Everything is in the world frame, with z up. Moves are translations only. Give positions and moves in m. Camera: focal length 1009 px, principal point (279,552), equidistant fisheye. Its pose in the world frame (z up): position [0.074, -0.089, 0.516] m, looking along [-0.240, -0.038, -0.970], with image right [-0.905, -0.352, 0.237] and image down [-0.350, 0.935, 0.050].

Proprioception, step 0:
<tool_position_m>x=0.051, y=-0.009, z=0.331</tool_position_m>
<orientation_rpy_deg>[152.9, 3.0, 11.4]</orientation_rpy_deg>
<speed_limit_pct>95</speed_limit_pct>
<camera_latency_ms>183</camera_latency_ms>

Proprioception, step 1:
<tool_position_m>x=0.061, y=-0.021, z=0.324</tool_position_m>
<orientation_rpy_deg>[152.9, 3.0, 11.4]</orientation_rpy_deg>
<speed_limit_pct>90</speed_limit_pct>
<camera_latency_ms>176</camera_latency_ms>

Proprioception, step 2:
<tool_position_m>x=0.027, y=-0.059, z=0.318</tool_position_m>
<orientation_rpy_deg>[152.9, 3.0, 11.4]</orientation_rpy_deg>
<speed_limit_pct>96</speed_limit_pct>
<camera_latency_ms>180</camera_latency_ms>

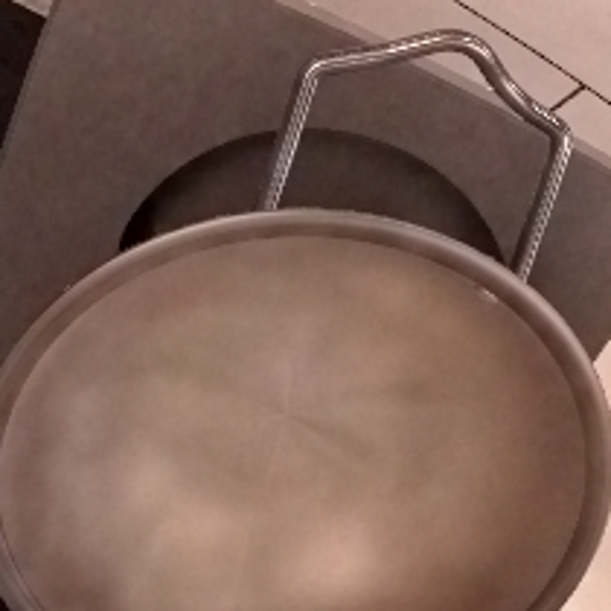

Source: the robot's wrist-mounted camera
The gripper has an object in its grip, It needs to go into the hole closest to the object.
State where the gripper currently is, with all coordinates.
x=0.027, y=-0.059, z=0.318

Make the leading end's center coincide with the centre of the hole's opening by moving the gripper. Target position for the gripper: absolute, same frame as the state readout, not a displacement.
x=0.027, y=-0.077, z=0.307

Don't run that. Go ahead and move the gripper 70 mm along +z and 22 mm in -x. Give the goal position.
x=0.005, y=-0.059, z=0.388
